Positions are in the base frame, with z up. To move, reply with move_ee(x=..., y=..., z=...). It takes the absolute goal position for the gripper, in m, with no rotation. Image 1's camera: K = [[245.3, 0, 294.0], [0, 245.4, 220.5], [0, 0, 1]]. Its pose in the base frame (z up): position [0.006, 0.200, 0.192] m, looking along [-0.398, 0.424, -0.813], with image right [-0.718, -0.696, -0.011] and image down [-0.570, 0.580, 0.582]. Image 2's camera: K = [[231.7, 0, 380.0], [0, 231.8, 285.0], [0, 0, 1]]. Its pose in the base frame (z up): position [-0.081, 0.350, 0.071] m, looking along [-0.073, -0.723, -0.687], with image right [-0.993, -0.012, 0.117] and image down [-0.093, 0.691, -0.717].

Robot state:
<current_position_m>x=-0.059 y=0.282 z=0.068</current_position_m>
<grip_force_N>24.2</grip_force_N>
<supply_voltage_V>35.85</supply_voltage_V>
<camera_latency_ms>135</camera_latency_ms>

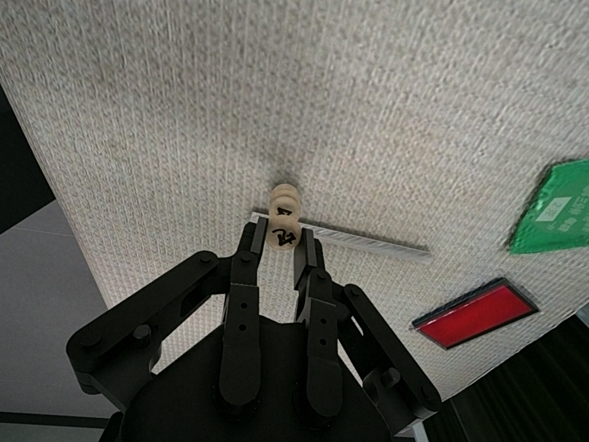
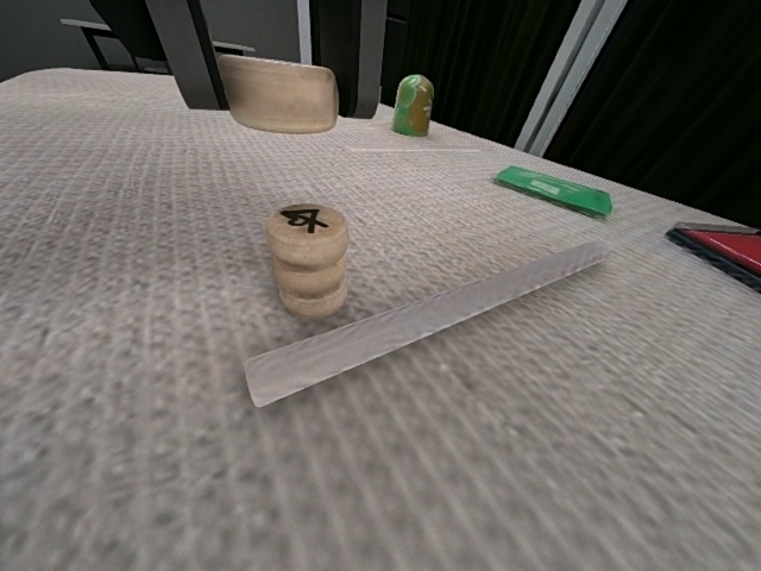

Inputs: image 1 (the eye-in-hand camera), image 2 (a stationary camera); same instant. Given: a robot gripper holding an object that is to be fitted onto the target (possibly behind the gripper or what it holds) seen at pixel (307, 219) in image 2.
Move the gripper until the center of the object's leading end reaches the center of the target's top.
move_ee(x=-0.063, y=0.286, z=0.045)

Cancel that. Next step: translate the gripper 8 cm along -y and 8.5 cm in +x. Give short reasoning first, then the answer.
Now at x=-0.059 y=0.282 z=0.068
Move by x=0.085 y=-0.080 z=0.000
x: -0.059 + 0.085 = 0.026
y: 0.282 - 0.080 = 0.202
z: 0.068 + 0.000 = 0.068
Answer: move_ee(x=0.026, y=0.202, z=0.068)
